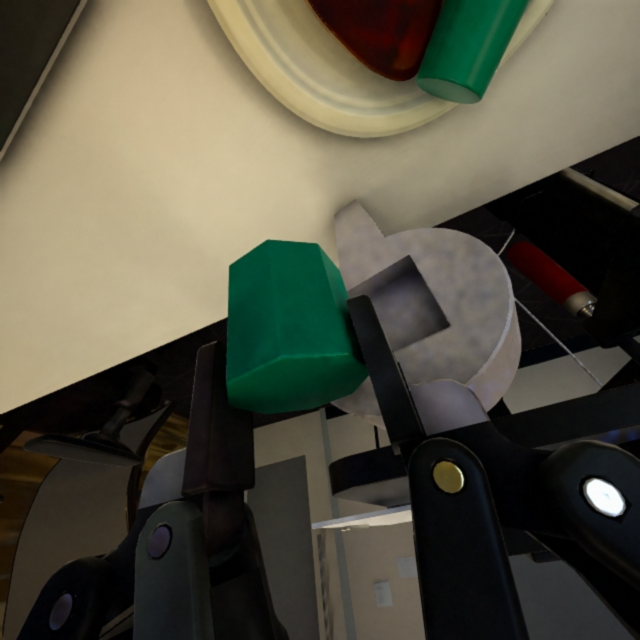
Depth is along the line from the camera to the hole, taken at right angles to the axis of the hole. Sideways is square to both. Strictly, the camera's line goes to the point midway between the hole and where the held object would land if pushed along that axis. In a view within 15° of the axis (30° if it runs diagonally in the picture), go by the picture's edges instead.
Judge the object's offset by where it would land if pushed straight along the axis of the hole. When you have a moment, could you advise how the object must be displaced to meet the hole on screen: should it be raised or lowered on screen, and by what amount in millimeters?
Raised, 28.4 mm
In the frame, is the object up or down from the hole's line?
It's down from the line in the frame.
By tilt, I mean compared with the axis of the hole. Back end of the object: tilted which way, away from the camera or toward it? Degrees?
Toward the camera, 8°
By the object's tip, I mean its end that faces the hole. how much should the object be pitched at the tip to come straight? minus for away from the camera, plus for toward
+8°
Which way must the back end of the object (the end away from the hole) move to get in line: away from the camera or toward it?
Away from the camera
